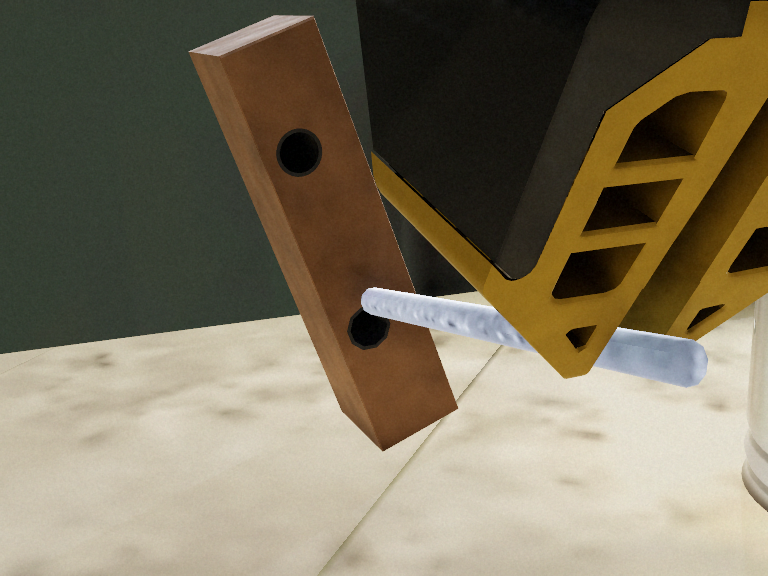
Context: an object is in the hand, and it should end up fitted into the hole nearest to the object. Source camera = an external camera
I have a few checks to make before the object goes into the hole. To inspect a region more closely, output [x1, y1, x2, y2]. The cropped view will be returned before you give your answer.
[290, 190, 480, 380]
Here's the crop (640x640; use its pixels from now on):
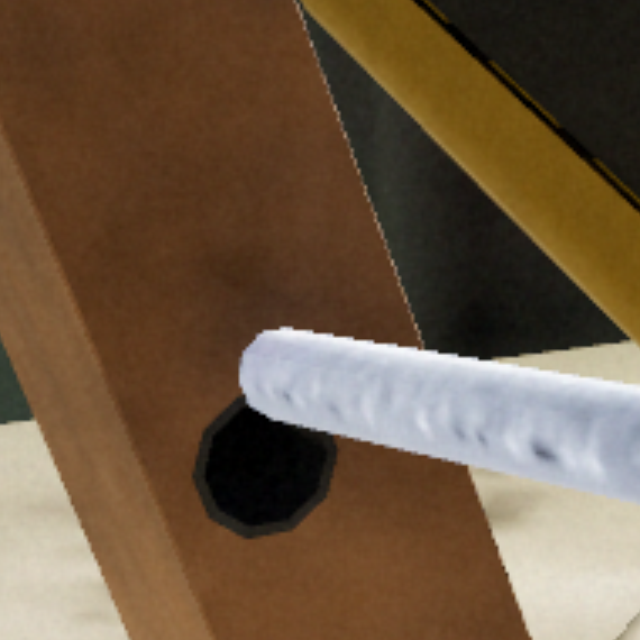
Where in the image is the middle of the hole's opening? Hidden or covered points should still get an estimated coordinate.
[265, 463]
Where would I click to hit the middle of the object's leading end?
[276, 373]
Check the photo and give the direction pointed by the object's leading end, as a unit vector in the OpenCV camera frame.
[-0.38, -0.06, 0.92]
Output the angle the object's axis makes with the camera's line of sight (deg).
22.3°
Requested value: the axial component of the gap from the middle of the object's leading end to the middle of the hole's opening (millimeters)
3 mm
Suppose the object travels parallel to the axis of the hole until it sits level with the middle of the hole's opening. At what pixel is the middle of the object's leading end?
[259, 361]
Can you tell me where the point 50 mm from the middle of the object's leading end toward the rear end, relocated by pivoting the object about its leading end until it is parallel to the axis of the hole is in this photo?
[621, 603]
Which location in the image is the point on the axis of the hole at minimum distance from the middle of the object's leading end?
[283, 476]
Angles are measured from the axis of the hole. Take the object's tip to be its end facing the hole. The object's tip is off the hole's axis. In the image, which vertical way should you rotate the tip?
Up
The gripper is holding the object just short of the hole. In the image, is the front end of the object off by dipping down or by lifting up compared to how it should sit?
down
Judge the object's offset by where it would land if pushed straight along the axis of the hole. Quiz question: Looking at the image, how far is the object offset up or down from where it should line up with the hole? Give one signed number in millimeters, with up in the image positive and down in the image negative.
+8 mm
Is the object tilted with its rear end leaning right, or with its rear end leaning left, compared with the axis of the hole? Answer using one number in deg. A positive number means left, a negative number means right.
0.4
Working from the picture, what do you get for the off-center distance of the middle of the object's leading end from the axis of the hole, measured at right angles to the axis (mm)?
8 mm
